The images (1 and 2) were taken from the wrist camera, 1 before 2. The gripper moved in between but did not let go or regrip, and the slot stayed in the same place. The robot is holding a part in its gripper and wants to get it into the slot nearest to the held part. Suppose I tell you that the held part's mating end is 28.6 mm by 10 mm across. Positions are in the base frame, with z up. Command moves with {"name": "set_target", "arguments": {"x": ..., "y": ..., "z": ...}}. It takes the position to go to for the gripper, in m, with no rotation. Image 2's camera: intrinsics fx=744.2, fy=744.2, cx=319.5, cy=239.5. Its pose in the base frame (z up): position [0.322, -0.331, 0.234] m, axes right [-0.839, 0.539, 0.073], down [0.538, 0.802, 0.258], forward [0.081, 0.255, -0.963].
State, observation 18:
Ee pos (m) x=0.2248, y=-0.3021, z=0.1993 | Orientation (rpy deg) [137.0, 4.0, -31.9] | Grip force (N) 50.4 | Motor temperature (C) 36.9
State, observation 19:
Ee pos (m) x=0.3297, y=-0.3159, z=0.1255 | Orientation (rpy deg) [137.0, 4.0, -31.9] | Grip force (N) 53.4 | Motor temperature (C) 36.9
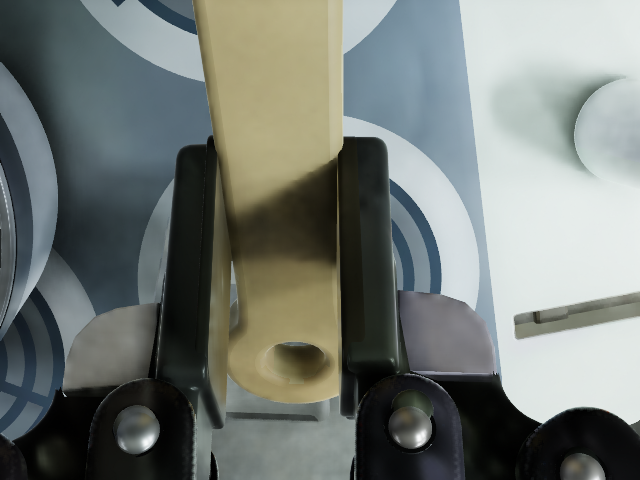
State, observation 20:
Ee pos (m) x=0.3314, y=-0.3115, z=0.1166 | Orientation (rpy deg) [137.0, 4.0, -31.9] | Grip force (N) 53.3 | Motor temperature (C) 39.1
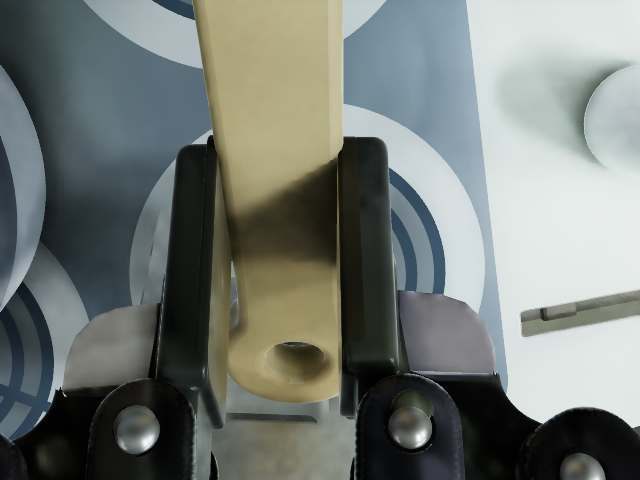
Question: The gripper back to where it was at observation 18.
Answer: {"name": "set_target", "arguments": {"x": 0.2248, "y": -0.3021, "z": 0.1993}}

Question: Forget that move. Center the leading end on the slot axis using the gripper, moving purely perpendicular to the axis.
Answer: {"name": "set_target", "arguments": {"x": 0.3398, "y": -0.3177, "z": 0.1168}}
